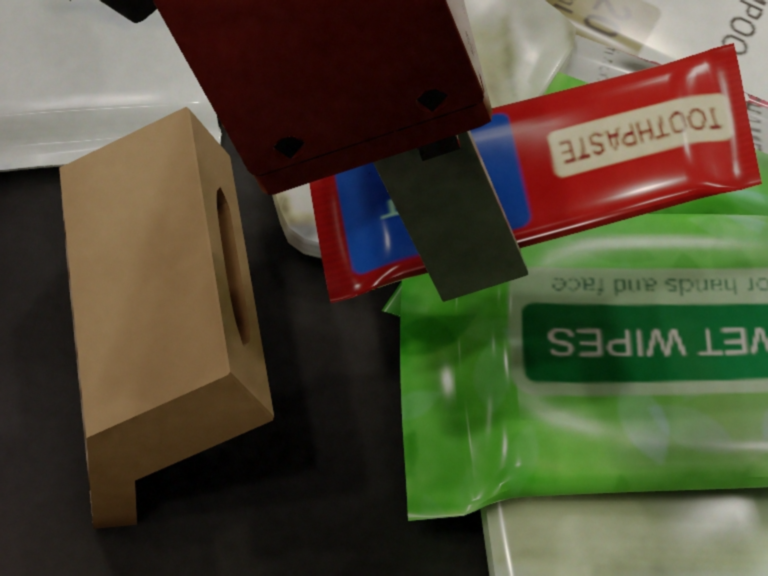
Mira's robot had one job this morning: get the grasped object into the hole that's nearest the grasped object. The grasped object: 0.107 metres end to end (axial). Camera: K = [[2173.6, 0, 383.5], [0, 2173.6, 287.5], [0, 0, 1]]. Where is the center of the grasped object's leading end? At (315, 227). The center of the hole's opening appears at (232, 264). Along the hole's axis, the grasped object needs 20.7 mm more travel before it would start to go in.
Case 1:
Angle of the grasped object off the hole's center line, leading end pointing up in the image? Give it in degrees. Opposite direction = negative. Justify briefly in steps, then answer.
Leading end at (315, 227)
50 mm back along its center line: (521, 170)
If it were straight, that would be at (507, 139)
The difference has a component of 34.5 px down in the image
At about 4.33 px/mm, that's 34.5 / 4.33 = 8.0 mm
Its tail end leans asin(8.0 / 50) = 9° that way, so its leading end points up in the image
Answer: 9
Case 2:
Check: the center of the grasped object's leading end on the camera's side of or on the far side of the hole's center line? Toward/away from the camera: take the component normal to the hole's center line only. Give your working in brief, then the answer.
Leading end at (315, 227), hole at (232, 264)
Gap along the axis ≈ 20.7 mm
Pushed straight in, it lands at (238, 262)
Its miss has a component of 7.1 px away from the camera
Scale that way ≈ 1.26 px/mm
Offset = 7.1 / 1.26 = 5.6 mm
Answer: Far side
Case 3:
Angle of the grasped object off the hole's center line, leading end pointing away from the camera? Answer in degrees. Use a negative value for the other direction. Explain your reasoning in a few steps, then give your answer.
If it were straight, the grasped object would be seen about 75° from end-on
It's seen about 85° from end-on
Its tail end leans 85 - 75 = 10° away from the camera, so its leading end points towards the camera
Answer: -10
